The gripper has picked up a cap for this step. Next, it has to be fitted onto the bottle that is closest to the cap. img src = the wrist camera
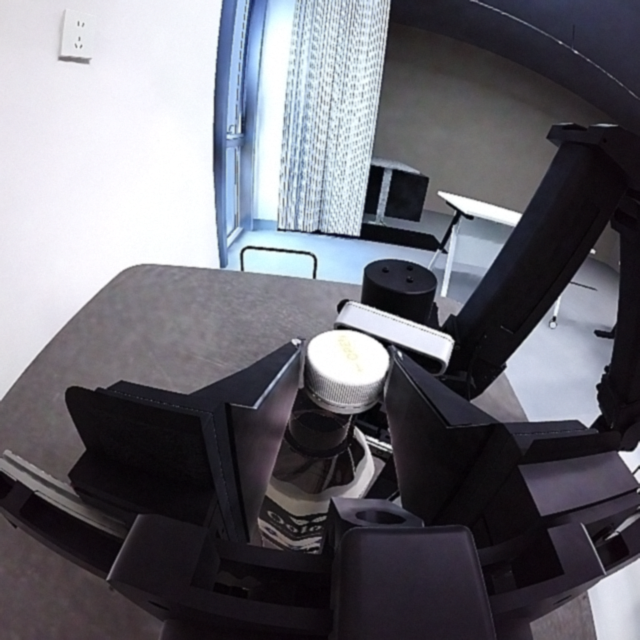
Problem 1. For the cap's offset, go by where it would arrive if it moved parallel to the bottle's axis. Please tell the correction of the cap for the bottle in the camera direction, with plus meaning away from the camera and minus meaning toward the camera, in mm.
-5.0 mm
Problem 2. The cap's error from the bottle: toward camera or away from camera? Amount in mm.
Away from camera, 5.0 mm.
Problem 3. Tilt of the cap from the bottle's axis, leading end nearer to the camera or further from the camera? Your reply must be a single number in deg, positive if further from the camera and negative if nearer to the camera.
-2
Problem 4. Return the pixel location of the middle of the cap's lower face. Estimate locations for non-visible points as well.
(342, 383)
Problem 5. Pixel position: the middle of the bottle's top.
(322, 406)
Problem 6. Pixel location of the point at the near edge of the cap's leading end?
(337, 413)
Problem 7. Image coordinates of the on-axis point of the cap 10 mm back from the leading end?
(346, 364)
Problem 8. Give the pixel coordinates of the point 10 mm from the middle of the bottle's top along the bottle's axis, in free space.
(325, 388)
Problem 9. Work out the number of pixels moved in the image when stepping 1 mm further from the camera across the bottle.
2.0
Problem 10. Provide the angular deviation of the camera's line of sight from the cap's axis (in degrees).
46
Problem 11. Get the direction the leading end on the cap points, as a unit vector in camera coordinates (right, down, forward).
[-0.10, 0.83, 0.54]
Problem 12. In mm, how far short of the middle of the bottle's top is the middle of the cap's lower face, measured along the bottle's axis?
9.3 mm
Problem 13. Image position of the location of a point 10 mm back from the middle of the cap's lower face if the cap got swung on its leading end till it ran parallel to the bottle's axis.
(347, 364)
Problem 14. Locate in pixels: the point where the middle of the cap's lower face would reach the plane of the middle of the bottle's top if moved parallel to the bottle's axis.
(339, 399)
